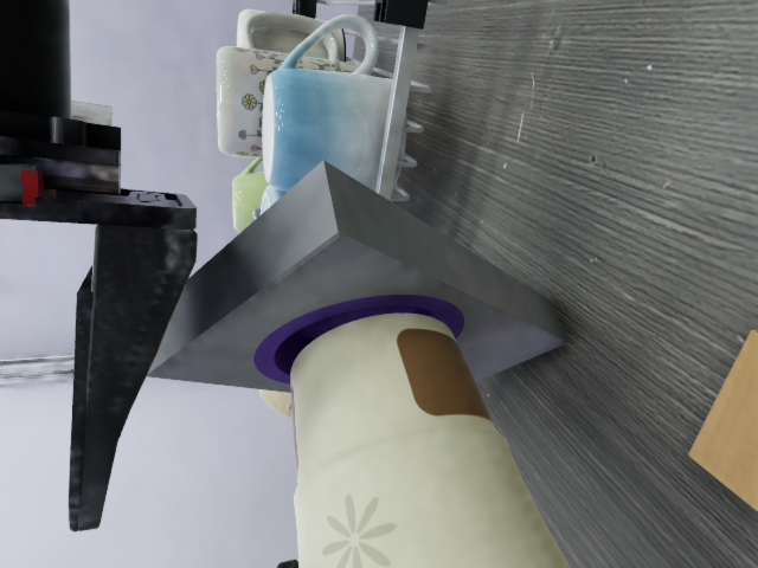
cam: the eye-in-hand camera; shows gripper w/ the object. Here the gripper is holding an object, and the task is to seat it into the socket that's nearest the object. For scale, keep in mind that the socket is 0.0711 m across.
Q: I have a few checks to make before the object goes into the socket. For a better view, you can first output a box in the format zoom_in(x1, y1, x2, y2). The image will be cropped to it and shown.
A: zoom_in(150, 128, 590, 568)
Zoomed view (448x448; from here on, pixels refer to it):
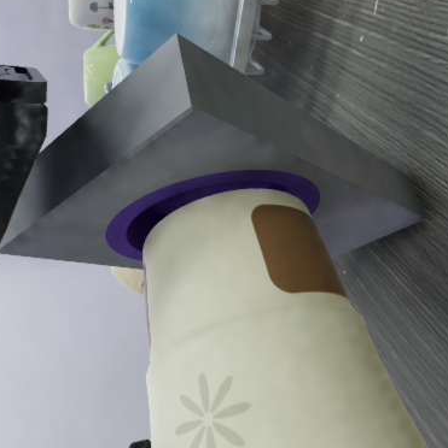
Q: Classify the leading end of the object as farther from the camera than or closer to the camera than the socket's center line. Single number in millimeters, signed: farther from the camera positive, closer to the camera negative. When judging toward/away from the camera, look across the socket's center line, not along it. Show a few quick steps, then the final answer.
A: Leading end at (228, 233), socket at (216, 224)
Gap along the axis ≈ 7.6 mm
Pushed straight in, it lands at (224, 215)
Its miss has a component of 6.6 px closer to the camera
Scale that way ≈ 0.96 px/mm
Offset = 6.6 / 0.96 = 6.9 mm
Answer: -6.9
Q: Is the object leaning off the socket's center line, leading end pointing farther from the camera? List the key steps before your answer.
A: If it were straight, the object would be seen about 70° from end-on
It's seen about 62° from end-on
Its tail end leans 70 - 62 = 8° closer to the camera, so its leading end points farther from the camera
Answer: Yes
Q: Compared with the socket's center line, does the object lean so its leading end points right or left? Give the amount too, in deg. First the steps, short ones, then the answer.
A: Leading end at (228, 233)
50 mm back along its center line: (260, 369)
If it were straight, that would be at (258, 373)
The difference has a component of 2.9 px right
At about 3.08 px/mm, that's 2.9 / 3.08 = 0.9 mm
Its tail end leans asin(0.9 / 50) = 1° that way, so its leading end points left
Answer: Left, 1°
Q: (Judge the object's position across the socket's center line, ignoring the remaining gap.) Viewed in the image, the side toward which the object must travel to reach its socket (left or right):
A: Left
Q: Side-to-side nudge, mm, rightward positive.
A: -3.9 mm
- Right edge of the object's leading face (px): (307, 214)
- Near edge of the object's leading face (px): (219, 188)
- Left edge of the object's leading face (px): (147, 252)
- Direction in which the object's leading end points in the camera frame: [-0.21, -0.77, 0.60]
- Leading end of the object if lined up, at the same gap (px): (219, 241)
